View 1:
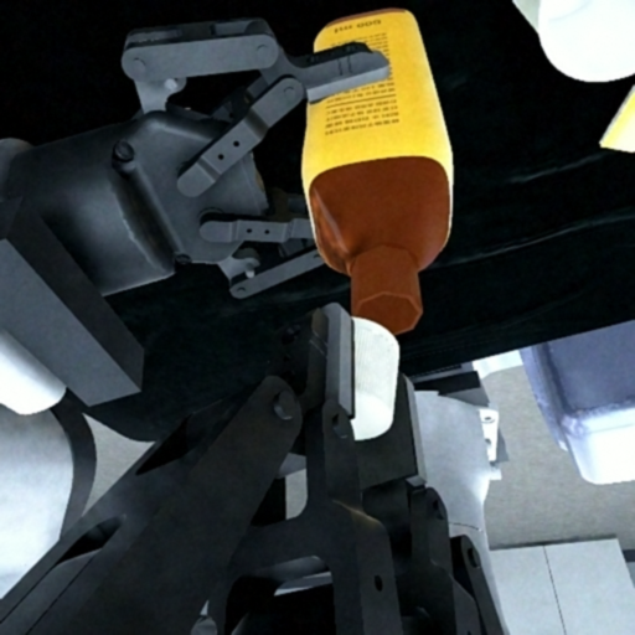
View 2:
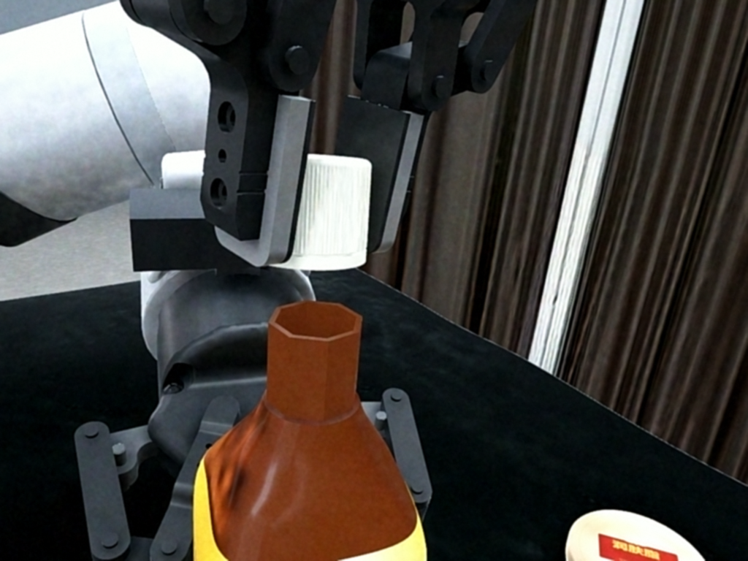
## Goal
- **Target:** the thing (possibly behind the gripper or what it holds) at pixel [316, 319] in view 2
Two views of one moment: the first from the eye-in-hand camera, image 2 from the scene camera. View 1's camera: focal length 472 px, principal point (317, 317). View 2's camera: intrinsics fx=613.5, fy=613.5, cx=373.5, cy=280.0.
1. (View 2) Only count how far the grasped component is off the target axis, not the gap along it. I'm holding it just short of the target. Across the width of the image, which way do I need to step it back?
To the right.
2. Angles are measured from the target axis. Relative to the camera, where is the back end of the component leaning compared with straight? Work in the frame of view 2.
Away from the camera
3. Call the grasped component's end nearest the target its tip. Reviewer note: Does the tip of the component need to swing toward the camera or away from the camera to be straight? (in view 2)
The tip needs to swing 8° away from the camera.
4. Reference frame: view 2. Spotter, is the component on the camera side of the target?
No
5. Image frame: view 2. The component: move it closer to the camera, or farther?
Closer
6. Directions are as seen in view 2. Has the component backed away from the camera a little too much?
Yes
